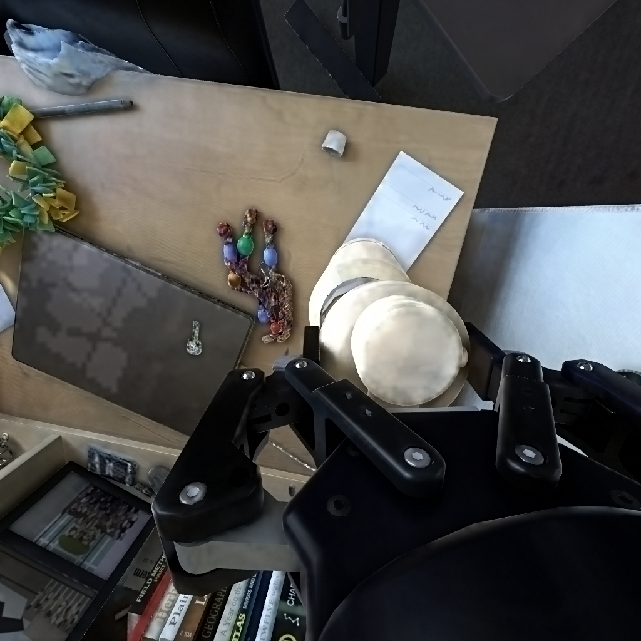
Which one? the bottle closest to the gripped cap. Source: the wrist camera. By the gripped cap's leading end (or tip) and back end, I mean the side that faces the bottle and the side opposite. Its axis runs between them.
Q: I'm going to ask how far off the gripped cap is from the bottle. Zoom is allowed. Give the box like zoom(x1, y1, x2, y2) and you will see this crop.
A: zoom(260, 200, 550, 490)
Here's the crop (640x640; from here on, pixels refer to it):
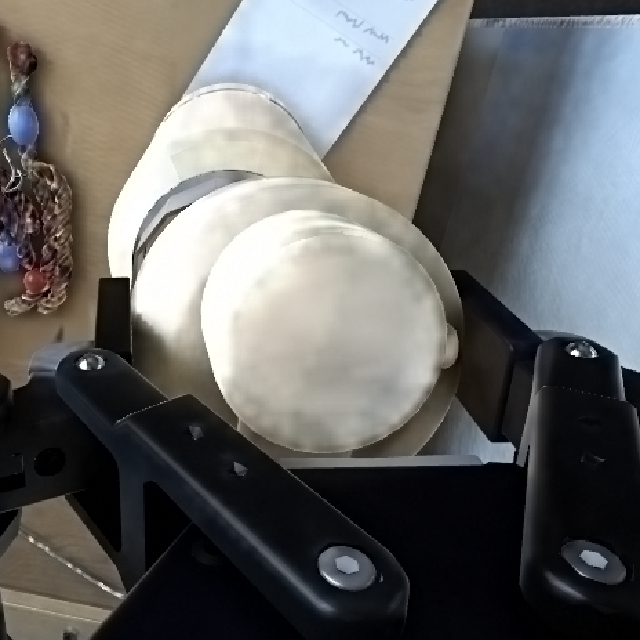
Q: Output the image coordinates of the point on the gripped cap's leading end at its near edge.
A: (262, 175)
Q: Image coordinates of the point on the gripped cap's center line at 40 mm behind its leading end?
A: (316, 385)
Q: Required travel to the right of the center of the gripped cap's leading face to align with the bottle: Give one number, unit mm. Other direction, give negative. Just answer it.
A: -12
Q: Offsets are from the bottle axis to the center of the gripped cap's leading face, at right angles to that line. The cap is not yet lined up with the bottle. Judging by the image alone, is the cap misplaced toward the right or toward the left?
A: Toward the right
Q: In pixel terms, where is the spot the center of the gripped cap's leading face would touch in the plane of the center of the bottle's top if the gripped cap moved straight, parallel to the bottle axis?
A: (264, 255)
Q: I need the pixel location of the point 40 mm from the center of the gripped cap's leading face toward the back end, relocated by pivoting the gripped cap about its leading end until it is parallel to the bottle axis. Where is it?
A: (290, 405)
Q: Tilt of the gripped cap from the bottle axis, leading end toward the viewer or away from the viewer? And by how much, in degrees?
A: Away, 5°
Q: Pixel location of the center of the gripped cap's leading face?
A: (276, 322)
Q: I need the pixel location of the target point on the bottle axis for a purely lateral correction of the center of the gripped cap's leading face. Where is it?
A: (228, 367)
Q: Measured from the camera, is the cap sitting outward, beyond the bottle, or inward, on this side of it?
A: Inward
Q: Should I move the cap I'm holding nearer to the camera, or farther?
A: I should move it farther.
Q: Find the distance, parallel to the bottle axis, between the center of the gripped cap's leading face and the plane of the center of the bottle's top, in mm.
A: 53 mm
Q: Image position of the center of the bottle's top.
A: (227, 291)
